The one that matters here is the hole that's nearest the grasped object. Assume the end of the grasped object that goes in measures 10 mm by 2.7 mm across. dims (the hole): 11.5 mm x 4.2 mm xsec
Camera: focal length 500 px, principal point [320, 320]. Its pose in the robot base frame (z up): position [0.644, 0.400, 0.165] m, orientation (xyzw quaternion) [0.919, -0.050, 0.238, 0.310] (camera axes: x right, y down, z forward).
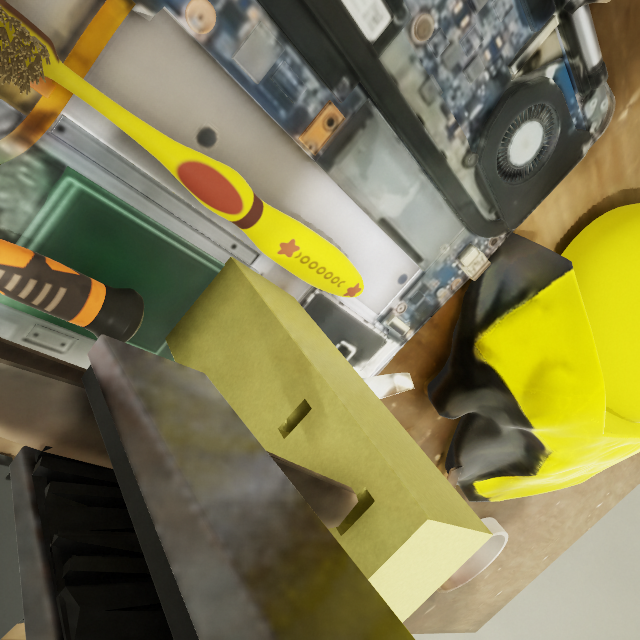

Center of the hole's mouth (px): [353, 511]
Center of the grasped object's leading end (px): [346, 510]
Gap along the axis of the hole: 3.7 mm
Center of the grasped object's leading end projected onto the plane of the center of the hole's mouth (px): [355, 512]

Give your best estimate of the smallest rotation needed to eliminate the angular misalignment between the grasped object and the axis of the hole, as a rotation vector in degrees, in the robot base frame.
[6, 6, -1]

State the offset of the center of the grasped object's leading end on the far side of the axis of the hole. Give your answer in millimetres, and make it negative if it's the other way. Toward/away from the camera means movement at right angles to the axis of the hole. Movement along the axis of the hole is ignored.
-0.6

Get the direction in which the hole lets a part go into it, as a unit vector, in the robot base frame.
[0.72, -0.70, 0.00]

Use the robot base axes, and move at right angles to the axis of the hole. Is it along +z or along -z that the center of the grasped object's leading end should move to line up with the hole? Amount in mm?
-z, 0.5 mm

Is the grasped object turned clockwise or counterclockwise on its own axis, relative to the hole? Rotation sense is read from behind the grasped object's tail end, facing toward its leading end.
Counterclockwise

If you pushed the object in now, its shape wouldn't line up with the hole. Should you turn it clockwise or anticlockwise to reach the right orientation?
Turn it clockwise.

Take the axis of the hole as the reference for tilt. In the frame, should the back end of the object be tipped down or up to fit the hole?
down

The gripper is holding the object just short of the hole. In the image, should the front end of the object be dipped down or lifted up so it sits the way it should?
up

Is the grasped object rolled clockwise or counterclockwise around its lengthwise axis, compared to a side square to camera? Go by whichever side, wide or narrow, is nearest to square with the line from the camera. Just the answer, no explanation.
Clockwise

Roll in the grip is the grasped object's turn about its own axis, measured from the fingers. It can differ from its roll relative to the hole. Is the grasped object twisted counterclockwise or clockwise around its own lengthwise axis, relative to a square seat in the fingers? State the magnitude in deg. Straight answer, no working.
0°

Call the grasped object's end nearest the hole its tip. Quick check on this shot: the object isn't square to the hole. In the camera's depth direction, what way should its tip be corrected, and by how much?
Away from the camera, 8°

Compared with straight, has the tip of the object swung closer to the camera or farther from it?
closer
